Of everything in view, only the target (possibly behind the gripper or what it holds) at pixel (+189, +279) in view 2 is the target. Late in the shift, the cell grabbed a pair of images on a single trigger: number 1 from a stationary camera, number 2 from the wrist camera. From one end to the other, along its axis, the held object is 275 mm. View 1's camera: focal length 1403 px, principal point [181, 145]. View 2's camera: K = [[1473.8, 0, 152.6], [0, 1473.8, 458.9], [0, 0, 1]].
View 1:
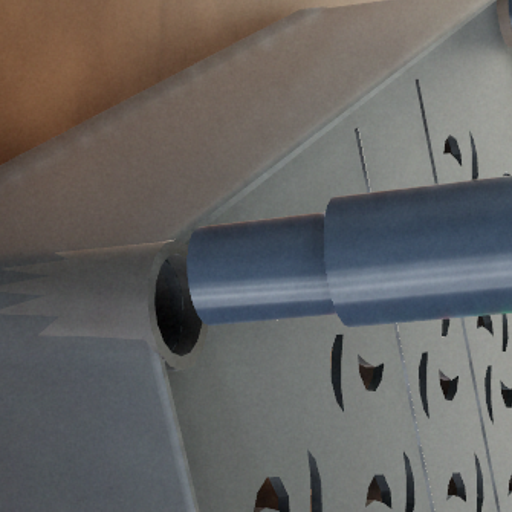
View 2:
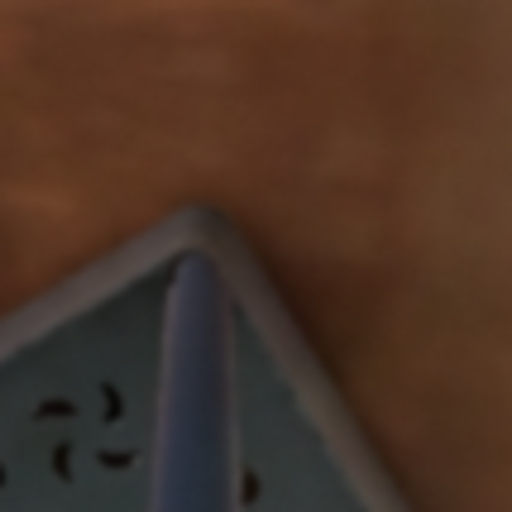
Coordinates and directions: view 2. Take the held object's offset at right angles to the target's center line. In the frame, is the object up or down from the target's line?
It's up from the line in the frame.
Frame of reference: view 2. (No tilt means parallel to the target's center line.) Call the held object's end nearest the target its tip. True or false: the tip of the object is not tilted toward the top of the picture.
False
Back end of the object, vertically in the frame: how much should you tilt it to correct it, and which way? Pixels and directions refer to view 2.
5.6°, up
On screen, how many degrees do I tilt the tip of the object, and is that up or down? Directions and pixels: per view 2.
5.6°, down
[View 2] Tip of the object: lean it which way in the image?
Right
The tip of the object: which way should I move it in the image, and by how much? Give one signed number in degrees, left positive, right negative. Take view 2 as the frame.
-3.1°
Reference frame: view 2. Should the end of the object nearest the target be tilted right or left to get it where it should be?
right
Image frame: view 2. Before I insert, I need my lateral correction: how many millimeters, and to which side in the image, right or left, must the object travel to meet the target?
3.1 mm, left
